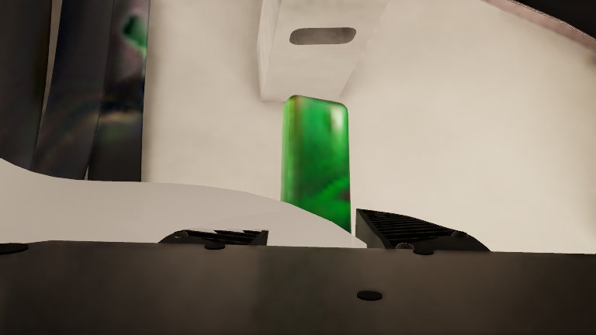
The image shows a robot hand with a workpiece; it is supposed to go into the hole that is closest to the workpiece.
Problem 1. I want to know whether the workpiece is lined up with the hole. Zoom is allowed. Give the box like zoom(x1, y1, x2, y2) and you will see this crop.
zoom(140, 0, 410, 270)
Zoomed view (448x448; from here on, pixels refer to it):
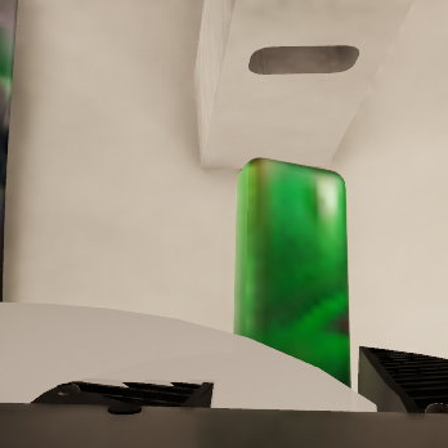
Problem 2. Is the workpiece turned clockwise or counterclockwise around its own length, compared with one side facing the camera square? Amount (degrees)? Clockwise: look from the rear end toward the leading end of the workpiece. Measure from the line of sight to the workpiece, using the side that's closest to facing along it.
Clockwise, 19 degrees
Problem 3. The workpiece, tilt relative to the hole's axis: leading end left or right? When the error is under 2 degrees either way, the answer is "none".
Right
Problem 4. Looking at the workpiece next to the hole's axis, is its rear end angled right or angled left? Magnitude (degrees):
Left, 6 degrees
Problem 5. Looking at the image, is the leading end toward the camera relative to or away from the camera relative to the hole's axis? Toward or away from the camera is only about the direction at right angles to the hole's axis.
Away
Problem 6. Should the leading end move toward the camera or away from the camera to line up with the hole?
Toward
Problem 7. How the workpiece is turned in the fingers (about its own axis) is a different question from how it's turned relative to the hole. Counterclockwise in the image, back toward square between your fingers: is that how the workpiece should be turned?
Yes
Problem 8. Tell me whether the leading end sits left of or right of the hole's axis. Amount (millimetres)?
Left, 5.3 mm
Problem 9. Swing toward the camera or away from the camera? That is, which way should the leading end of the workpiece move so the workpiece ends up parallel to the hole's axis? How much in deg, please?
Toward, 8 degrees
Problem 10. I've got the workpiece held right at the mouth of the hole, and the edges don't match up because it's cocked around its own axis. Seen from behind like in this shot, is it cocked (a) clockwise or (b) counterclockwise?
a
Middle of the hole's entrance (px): (303, 60)
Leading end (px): (291, 169)
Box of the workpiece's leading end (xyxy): [241, 152, 341, 185]
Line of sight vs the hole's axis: 62 degrees
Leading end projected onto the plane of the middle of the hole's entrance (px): (280, 69)
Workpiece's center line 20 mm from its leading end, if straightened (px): (301, 259)
